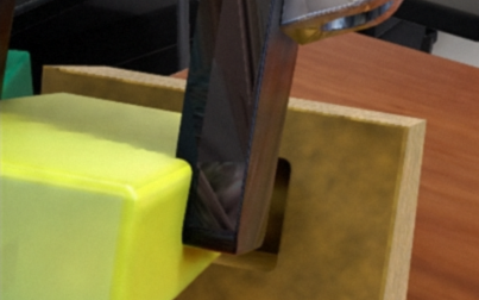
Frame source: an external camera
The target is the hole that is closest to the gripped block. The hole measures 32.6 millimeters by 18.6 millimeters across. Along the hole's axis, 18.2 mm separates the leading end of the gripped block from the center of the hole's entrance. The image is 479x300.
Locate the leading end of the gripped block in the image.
(155, 162)
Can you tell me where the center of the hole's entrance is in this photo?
(185, 200)
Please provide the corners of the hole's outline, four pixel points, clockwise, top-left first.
(92, 125), (291, 159), (277, 274), (81, 239)
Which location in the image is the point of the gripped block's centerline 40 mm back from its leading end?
(42, 209)
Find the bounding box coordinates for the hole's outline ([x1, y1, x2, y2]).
[81, 125, 291, 274]
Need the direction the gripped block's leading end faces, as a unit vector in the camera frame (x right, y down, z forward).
[-0.01, -0.21, 0.98]
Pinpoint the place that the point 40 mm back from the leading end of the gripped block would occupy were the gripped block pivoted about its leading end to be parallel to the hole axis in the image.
(3, 197)
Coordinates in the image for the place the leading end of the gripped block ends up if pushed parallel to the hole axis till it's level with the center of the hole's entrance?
(199, 152)
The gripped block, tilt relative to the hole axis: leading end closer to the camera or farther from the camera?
farther
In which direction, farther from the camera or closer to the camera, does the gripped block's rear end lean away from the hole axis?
closer
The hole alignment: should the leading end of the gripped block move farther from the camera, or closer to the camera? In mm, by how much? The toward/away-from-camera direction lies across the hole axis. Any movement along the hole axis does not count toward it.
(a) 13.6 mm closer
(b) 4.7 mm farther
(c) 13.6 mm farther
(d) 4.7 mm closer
b
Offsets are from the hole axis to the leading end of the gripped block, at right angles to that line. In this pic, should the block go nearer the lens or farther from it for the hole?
Farther
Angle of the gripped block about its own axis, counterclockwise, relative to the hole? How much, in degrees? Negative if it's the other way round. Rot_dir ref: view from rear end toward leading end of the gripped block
-1
